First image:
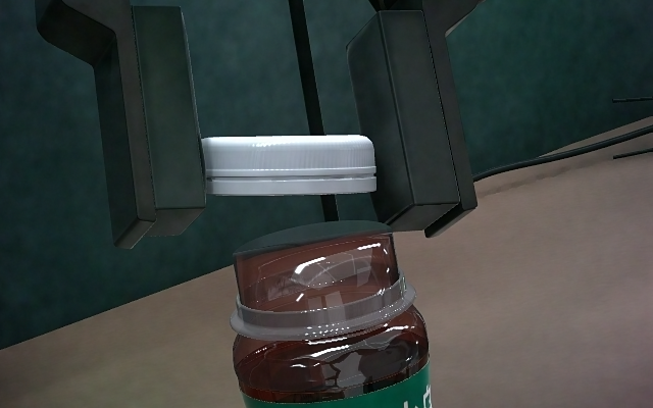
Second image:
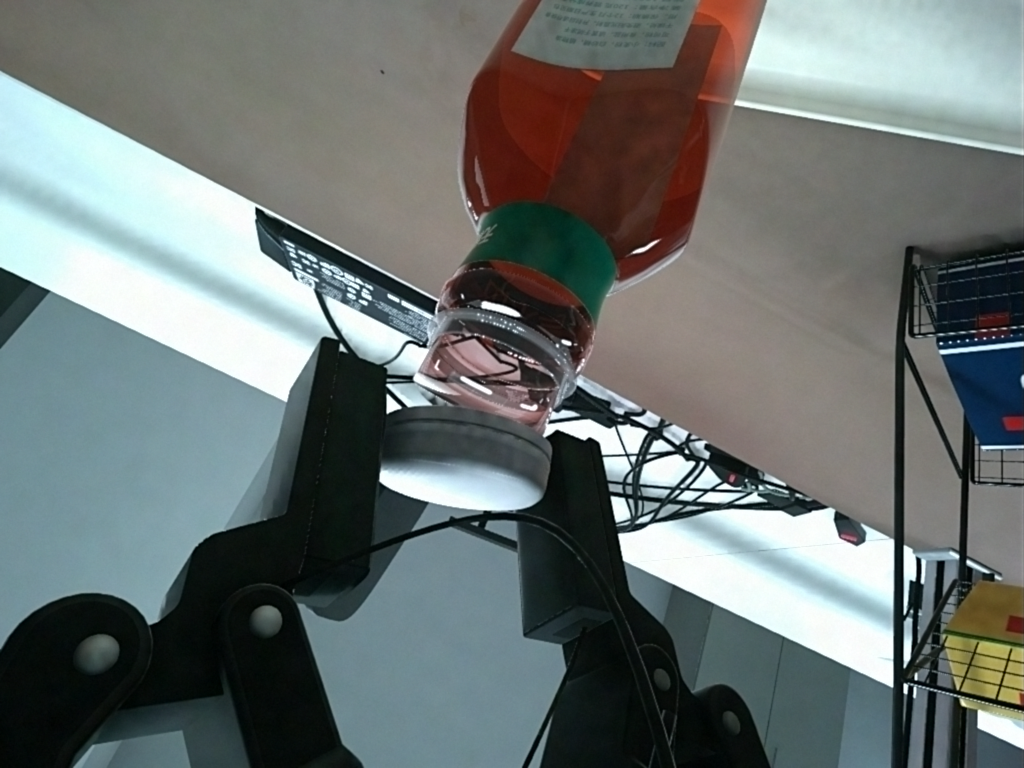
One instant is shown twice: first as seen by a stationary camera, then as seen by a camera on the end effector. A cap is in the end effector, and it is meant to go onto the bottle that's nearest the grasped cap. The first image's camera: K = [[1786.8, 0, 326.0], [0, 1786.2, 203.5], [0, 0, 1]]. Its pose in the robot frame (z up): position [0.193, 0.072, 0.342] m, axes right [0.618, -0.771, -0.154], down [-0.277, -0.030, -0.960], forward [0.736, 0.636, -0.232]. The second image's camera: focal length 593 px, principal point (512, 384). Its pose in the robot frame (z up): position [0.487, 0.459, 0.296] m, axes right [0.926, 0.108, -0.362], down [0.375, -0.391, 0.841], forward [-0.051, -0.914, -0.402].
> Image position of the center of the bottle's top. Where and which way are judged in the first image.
(312, 242)

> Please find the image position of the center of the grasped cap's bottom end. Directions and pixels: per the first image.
(284, 192)

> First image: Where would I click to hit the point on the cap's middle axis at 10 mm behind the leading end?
(283, 146)

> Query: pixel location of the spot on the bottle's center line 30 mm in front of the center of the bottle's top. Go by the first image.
(290, 108)

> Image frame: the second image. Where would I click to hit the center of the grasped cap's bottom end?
(465, 439)

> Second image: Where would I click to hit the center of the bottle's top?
(478, 407)

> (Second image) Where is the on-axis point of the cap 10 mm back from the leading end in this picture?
(458, 481)

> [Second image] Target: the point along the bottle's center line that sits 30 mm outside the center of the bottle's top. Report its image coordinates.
(427, 519)

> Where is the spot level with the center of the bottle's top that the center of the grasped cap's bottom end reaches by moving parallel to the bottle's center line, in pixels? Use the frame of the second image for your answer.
(483, 399)

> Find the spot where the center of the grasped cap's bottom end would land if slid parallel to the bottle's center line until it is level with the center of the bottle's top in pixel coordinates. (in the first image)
(292, 240)

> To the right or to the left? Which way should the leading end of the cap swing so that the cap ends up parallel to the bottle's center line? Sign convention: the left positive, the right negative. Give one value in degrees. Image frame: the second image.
-14

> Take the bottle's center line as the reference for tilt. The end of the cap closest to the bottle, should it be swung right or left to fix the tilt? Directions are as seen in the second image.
It should be swung right.

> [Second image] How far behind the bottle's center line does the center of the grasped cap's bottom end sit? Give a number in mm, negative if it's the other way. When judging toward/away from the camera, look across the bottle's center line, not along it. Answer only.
-7
